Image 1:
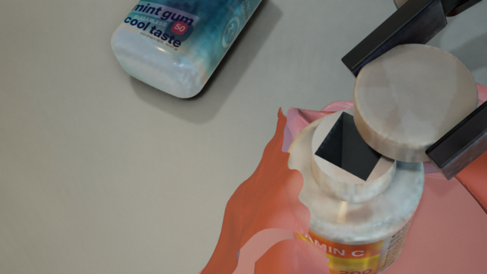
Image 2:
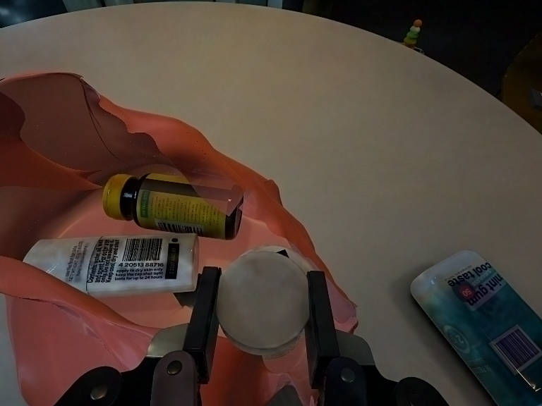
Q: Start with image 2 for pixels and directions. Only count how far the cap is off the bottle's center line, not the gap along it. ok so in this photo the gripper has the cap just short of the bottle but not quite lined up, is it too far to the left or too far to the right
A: too far to the left
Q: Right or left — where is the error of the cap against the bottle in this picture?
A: Left
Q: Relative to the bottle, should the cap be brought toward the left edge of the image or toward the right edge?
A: It should be brought toward the right edge.
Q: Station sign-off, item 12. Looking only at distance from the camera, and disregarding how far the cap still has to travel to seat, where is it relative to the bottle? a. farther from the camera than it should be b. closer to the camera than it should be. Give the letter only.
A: b
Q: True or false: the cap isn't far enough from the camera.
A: True
